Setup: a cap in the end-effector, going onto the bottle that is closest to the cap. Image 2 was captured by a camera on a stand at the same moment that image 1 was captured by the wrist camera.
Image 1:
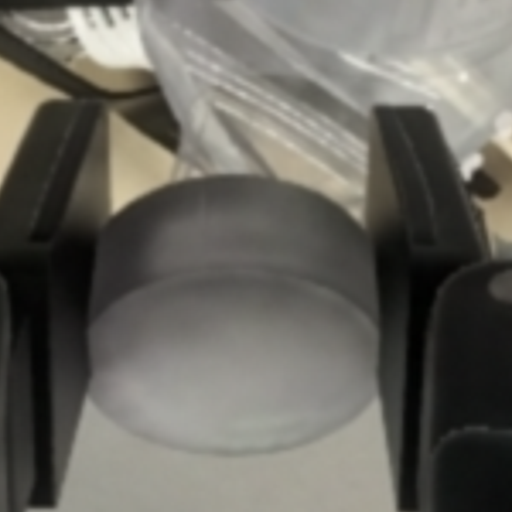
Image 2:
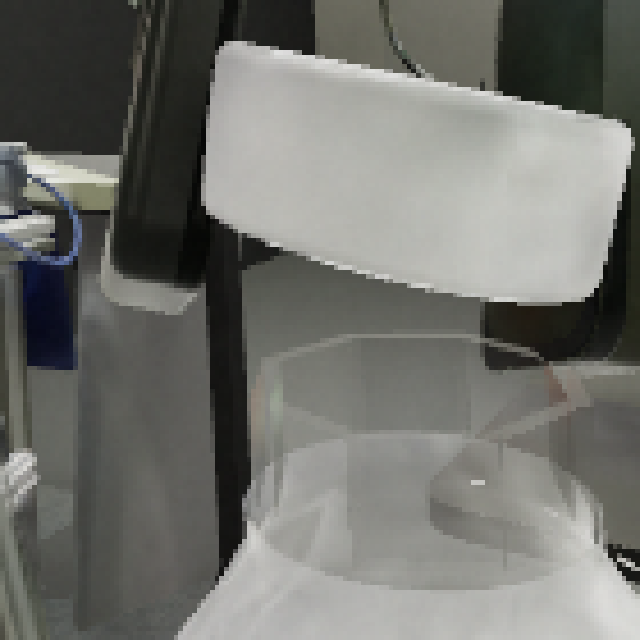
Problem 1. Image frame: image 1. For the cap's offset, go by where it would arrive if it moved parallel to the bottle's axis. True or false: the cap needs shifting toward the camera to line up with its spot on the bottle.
False
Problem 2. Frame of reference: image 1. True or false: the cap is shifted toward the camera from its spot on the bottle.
True
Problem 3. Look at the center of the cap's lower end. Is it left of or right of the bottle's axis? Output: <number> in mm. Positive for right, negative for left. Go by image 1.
-1
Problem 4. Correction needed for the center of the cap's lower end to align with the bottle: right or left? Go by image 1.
Right
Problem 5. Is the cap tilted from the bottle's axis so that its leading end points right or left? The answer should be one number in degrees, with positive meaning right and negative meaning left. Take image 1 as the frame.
-14.7
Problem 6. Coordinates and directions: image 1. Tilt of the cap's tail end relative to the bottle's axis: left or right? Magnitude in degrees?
Right, 14.7 deg
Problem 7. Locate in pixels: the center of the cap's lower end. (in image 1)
(232, 271)
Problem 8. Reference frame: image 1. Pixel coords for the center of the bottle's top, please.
(266, 215)
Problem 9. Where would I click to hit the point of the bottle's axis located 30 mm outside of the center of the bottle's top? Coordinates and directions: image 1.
(187, 457)
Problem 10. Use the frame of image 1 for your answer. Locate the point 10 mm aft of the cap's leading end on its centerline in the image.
(232, 354)
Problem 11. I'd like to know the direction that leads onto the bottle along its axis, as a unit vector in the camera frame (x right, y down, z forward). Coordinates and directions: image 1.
[0.24, -0.58, 0.78]
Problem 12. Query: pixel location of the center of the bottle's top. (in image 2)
(410, 378)
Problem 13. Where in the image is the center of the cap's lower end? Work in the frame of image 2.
(383, 240)
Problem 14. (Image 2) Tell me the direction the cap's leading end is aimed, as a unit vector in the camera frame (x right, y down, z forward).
[-0.20, 0.98, 0.07]
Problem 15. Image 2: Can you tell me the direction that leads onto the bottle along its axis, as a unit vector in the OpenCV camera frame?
[0.06, 1.00, 0.05]
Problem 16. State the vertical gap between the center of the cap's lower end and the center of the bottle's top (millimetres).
10 mm
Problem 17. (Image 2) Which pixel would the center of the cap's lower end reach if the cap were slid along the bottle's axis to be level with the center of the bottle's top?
(389, 371)
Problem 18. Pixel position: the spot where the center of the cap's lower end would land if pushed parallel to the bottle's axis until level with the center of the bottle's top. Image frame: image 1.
(256, 202)
